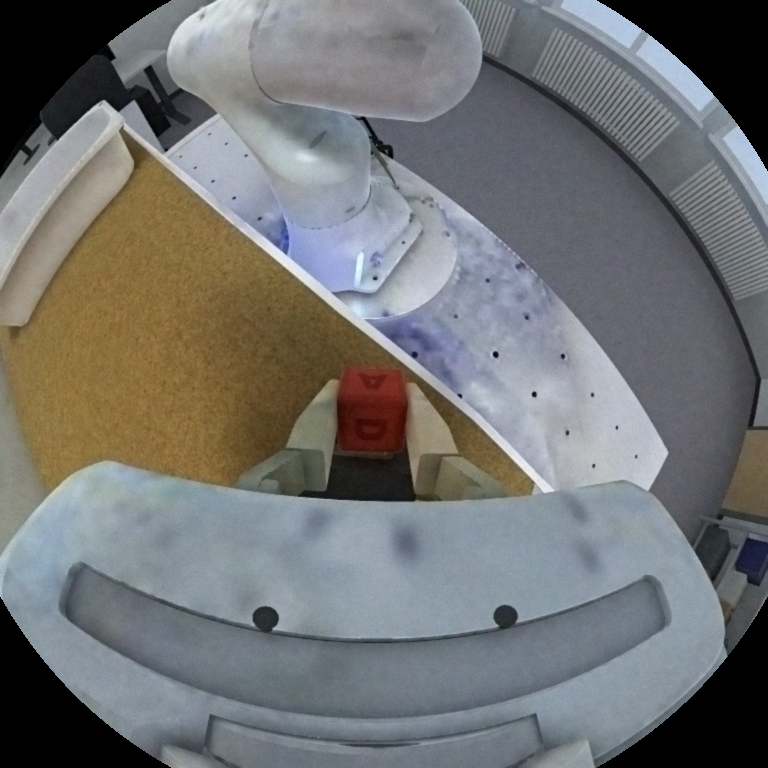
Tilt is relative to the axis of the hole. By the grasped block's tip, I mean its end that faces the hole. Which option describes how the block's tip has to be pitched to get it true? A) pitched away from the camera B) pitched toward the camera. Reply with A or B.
B

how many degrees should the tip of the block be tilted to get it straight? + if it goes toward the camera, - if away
+10°

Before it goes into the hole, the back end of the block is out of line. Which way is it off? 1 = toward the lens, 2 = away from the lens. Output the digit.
1

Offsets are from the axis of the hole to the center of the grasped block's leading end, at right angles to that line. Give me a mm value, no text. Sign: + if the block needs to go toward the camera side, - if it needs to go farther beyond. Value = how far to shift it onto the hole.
-11.9

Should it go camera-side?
No.

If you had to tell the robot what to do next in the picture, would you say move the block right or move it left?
I'd say move it left.

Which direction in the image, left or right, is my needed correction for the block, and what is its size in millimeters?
Left, 9.2 mm

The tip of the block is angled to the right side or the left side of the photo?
It is angled to the right side.

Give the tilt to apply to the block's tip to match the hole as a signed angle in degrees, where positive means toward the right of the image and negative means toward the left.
-3°
